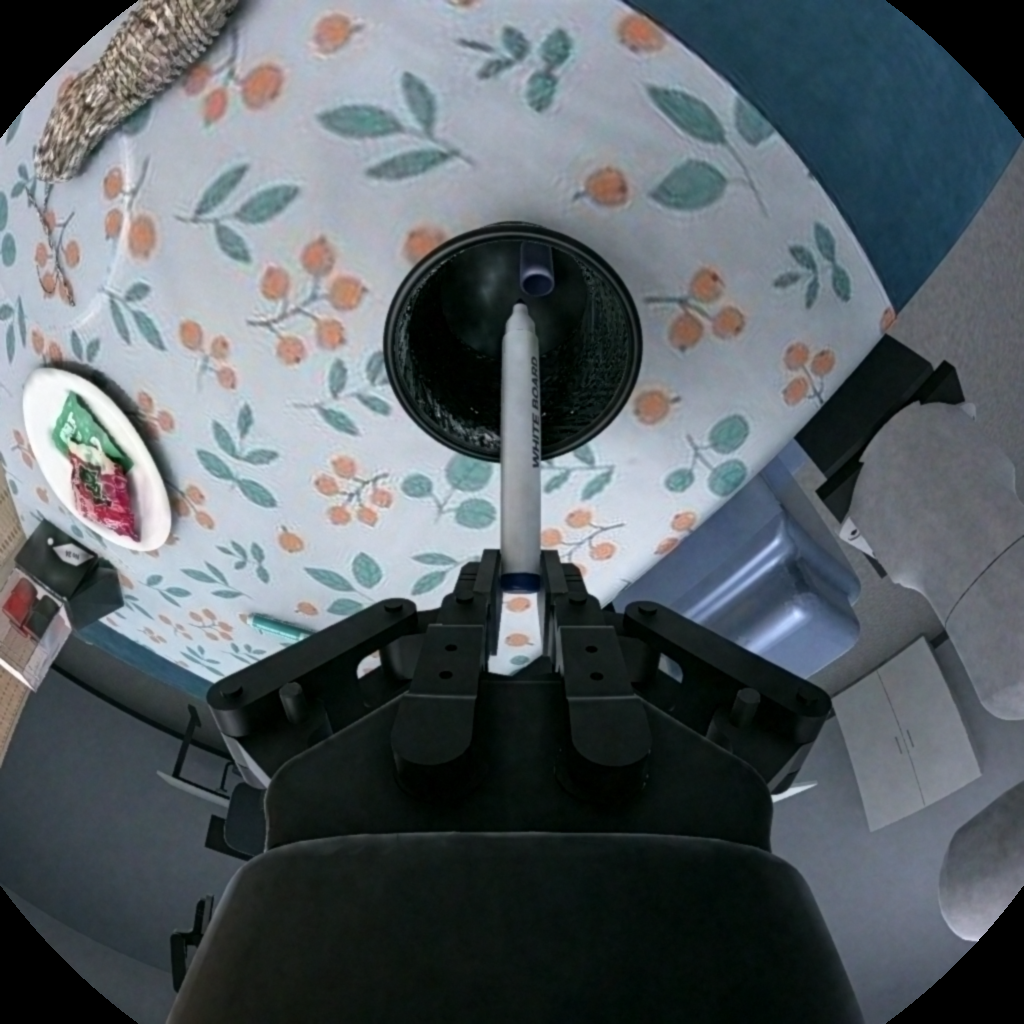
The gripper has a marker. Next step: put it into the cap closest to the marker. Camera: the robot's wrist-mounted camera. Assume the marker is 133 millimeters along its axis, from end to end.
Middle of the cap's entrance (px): [537, 285]
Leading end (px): [520, 299]
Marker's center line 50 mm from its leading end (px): [520, 385]
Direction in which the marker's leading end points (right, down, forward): [0.01, -0.95, 0.31]
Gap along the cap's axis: 6.0 mm
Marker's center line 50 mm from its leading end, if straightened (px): [520, 386]
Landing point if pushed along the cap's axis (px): [520, 290]
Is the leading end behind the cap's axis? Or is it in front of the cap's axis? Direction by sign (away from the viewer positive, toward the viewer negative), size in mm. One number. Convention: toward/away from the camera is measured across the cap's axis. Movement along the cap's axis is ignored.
3.8
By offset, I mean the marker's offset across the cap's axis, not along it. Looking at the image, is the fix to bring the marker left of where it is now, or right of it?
The fix is to bring it right.
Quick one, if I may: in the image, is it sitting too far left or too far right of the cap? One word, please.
left
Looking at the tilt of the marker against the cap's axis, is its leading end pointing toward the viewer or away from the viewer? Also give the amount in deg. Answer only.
Away, 1.0 deg
